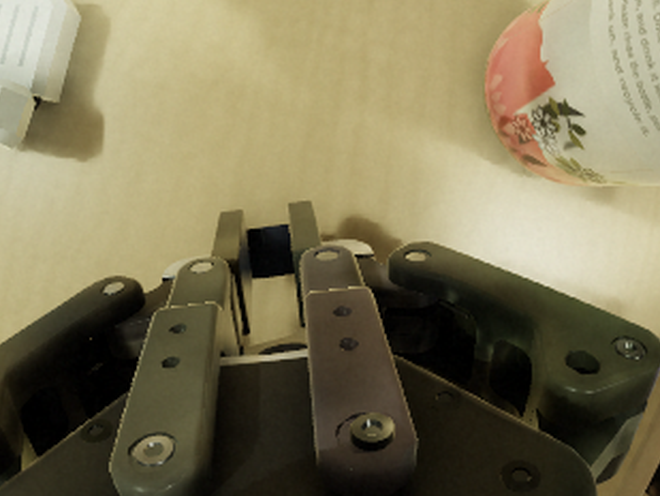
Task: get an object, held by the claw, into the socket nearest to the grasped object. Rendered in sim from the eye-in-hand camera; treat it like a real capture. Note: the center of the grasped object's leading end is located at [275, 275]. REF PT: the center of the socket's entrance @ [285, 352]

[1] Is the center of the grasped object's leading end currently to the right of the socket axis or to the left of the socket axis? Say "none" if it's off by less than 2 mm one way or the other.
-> none
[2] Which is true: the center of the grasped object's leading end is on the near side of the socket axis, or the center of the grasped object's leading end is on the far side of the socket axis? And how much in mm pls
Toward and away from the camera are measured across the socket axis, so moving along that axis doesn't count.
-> Far side, 7 mm
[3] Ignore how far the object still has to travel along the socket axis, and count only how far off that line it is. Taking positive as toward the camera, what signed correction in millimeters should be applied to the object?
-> +7 mm
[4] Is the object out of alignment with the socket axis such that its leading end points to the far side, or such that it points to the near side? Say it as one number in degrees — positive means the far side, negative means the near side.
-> -6
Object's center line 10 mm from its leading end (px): [271, 242]
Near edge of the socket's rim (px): [286, 361]
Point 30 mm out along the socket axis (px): [271, 252]
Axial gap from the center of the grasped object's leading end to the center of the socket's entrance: 22 mm
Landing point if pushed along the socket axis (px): [285, 344]
